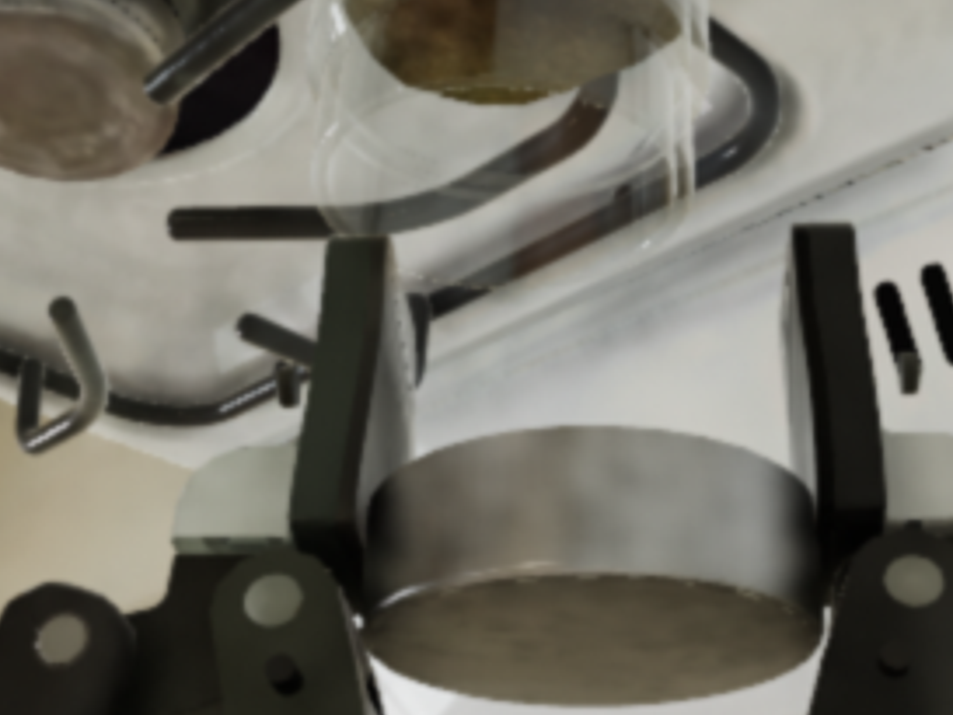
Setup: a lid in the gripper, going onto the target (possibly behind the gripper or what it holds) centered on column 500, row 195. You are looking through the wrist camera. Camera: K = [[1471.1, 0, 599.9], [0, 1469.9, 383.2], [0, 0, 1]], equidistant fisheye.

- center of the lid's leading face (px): [591, 518]
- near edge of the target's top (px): [498, 75]
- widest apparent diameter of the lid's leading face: 448 px
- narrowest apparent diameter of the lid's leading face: 170 px
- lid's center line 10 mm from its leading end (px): [592, 613]
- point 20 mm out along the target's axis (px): [492, 372]
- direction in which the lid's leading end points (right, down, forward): [0.00, -0.89, 0.46]
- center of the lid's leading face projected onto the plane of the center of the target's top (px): [594, 263]
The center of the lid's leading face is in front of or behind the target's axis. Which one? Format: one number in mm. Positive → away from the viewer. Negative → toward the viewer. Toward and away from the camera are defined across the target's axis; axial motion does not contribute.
+12.9
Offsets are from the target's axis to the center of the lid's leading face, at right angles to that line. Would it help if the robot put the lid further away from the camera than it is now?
No
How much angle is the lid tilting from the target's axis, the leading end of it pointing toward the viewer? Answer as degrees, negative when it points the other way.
-1
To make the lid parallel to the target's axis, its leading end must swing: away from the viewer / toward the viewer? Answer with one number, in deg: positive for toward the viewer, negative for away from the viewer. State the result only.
+1
